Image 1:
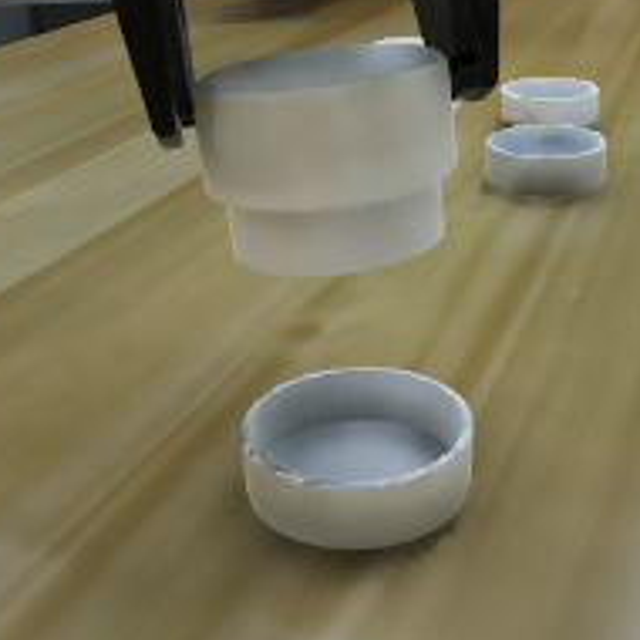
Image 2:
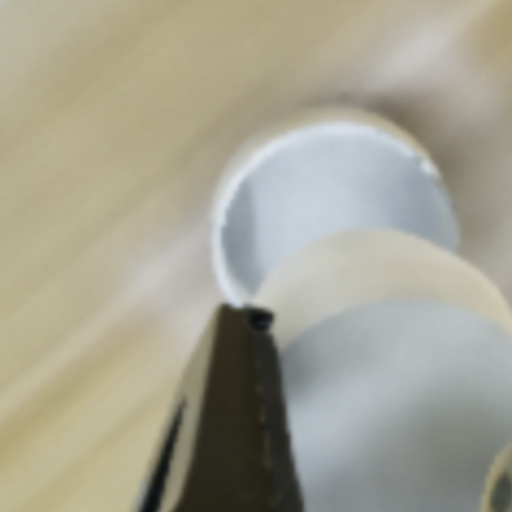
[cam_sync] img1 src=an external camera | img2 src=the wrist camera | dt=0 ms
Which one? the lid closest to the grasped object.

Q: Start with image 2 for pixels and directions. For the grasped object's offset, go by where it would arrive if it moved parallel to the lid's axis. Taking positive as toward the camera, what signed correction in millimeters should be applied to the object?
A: +2.7 mm

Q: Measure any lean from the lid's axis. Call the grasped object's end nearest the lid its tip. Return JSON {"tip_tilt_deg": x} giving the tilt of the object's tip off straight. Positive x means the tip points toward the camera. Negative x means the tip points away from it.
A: {"tip_tilt_deg": 4.7}

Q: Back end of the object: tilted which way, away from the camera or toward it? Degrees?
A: Away from the camera, 4.7°

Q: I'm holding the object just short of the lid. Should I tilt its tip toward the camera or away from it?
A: Away from the camera.
